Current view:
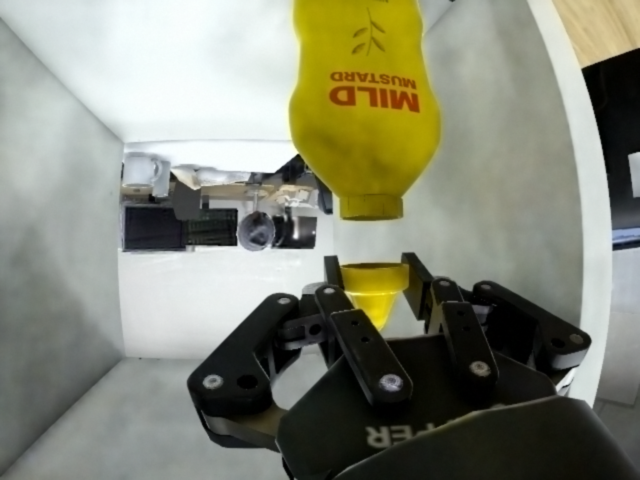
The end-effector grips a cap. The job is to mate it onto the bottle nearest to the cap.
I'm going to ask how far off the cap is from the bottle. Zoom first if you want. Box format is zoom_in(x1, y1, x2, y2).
zoom_in(290, 180, 450, 340)
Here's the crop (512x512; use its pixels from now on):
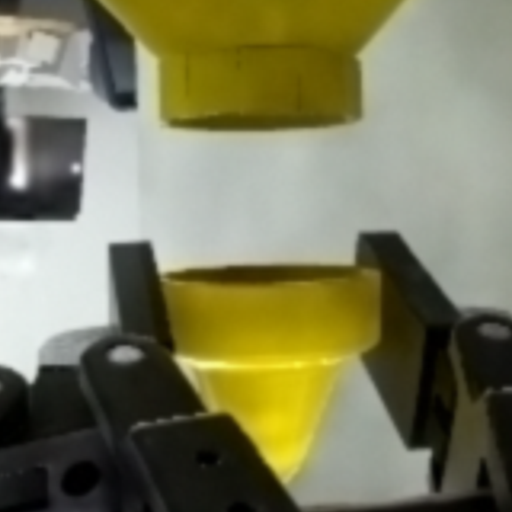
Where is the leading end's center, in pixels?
(263, 273)
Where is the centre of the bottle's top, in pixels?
(259, 122)
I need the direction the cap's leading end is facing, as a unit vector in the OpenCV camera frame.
[-0.03, -1.00, 0.00]
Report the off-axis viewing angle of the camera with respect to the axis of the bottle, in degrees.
84°
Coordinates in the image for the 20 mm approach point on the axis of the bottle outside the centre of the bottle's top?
(262, 249)
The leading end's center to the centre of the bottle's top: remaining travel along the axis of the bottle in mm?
24.0 mm
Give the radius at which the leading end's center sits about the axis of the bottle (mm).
6.2 mm
